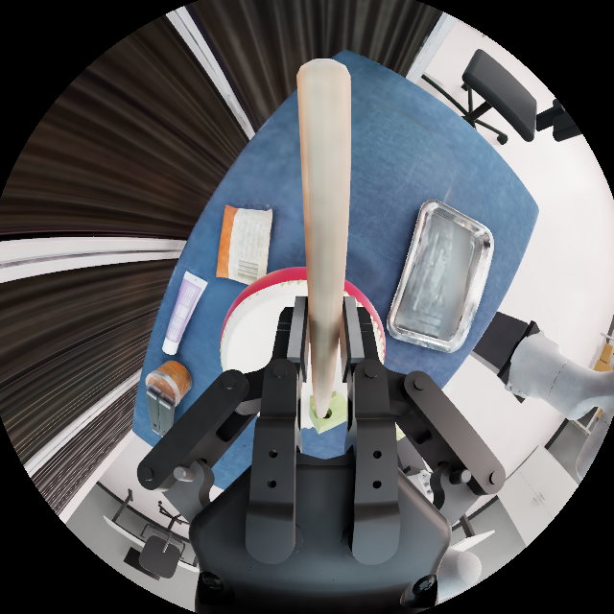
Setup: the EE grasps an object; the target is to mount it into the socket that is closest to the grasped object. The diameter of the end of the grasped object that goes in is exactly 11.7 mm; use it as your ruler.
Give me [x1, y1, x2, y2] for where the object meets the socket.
[270, 360, 370, 460]
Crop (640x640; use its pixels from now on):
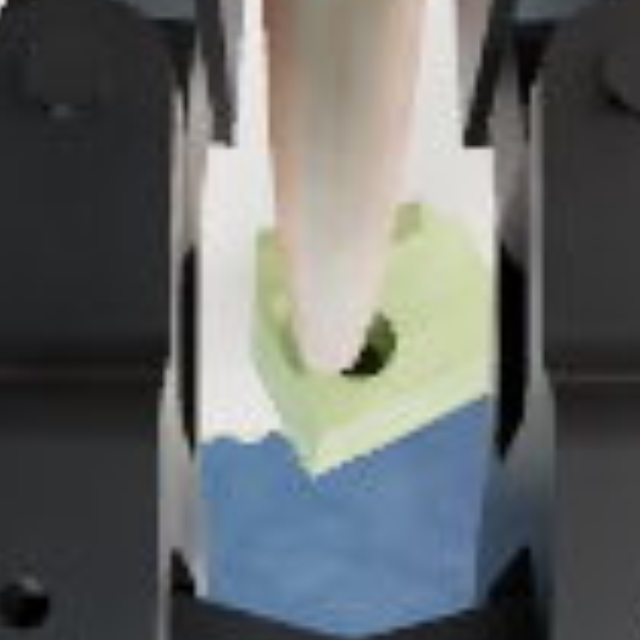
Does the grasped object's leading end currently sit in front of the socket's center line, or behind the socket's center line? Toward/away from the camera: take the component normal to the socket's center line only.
In front
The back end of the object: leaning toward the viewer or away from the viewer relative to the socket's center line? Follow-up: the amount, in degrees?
Away, 2°
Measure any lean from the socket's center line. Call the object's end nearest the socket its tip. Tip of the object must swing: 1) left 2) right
1
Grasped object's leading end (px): (329, 347)
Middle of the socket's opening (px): (356, 340)
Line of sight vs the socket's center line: 18°
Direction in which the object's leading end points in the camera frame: [0.04, 0.73, 0.68]
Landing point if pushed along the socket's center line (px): (328, 352)
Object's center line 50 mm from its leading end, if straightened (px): (358, 227)
